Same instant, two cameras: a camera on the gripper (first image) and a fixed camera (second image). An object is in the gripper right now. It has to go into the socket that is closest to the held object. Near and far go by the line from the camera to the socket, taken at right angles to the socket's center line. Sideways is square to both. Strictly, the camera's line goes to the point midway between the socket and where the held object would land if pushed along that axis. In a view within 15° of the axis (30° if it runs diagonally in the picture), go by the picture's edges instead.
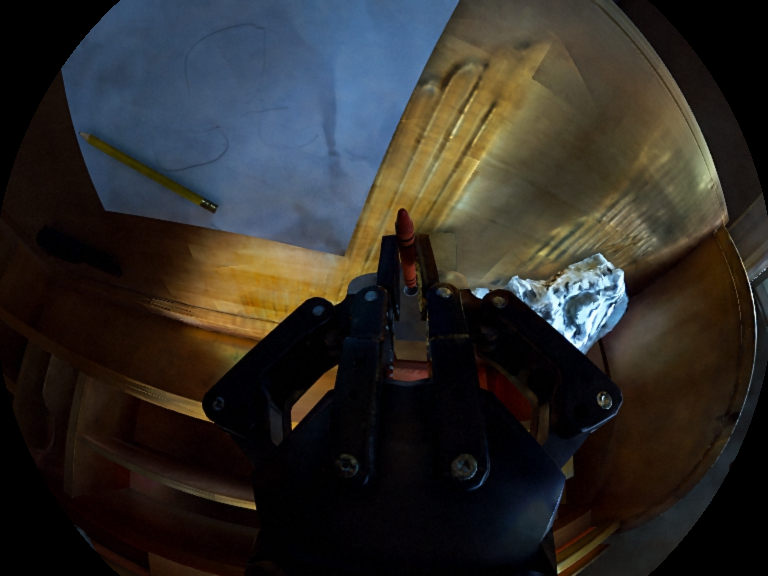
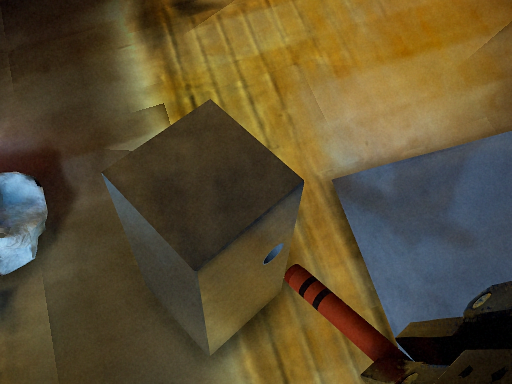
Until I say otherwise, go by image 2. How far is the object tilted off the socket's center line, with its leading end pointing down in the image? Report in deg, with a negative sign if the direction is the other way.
2
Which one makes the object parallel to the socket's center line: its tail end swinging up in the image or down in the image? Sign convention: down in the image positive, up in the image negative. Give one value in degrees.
2
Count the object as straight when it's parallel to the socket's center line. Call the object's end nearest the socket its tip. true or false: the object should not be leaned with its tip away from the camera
true
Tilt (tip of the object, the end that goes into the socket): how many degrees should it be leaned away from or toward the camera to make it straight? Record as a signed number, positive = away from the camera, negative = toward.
-15°
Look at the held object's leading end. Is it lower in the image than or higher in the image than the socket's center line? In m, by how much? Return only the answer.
Lower, 0.0001 m
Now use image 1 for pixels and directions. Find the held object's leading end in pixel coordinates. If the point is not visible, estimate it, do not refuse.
(410, 282)
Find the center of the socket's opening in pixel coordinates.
(411, 289)
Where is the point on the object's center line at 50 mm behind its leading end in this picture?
(407, 250)
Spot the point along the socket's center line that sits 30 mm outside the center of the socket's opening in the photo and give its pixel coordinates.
(408, 263)
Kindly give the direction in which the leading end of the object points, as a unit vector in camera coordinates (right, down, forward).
[0.13, 0.30, 0.94]
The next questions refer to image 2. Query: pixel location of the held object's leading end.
(291, 271)
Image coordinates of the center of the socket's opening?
(273, 254)
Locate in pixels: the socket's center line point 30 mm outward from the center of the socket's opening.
(336, 314)
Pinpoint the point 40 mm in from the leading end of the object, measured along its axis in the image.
(381, 350)
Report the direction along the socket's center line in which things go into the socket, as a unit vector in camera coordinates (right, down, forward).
[-0.69, -0.63, 0.35]
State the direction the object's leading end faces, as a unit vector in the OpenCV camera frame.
[-0.64, -0.51, 0.57]
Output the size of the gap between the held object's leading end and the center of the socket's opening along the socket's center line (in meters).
0.0091 m
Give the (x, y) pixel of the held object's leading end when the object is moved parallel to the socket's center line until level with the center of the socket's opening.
(272, 254)
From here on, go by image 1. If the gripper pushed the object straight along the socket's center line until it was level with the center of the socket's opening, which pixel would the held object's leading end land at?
(411, 290)
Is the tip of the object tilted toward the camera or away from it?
away
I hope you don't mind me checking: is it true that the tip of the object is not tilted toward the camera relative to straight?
Yes
